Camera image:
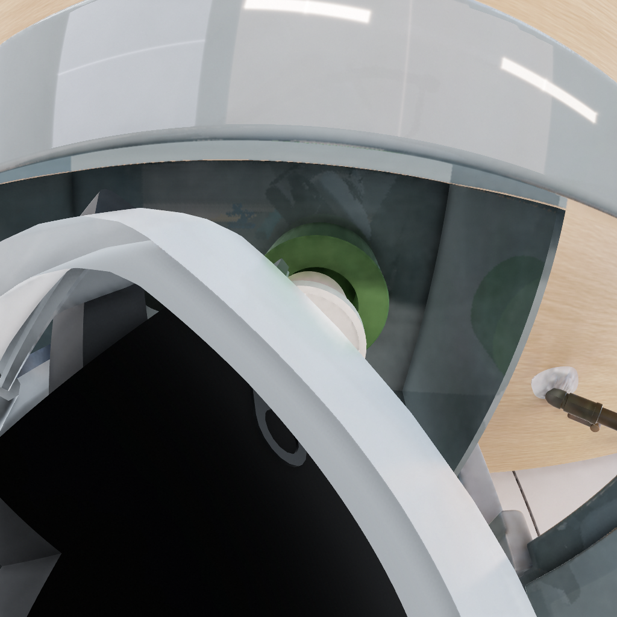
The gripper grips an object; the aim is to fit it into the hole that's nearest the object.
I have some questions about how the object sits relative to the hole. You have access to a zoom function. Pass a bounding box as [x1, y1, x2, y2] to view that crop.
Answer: [240, 210, 400, 370]
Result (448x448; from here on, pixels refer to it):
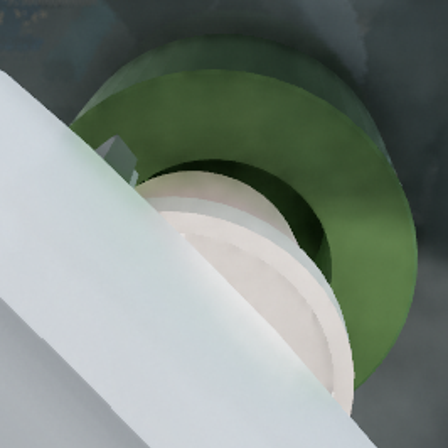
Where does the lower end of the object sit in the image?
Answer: x=194, y=276
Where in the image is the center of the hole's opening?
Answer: x=215, y=271
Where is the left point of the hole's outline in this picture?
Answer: x=100, y=252
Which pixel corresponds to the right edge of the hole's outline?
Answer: x=329, y=291
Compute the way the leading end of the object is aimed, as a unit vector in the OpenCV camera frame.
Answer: [0.08, -0.34, 0.94]
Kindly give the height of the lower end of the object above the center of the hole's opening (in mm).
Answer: 9.5 mm
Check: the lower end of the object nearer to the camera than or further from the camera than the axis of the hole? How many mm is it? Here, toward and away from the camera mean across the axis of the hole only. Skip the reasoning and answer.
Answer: Nearer, 2.6 mm
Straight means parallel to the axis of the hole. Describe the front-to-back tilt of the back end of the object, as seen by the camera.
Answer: Leaning toward the camera
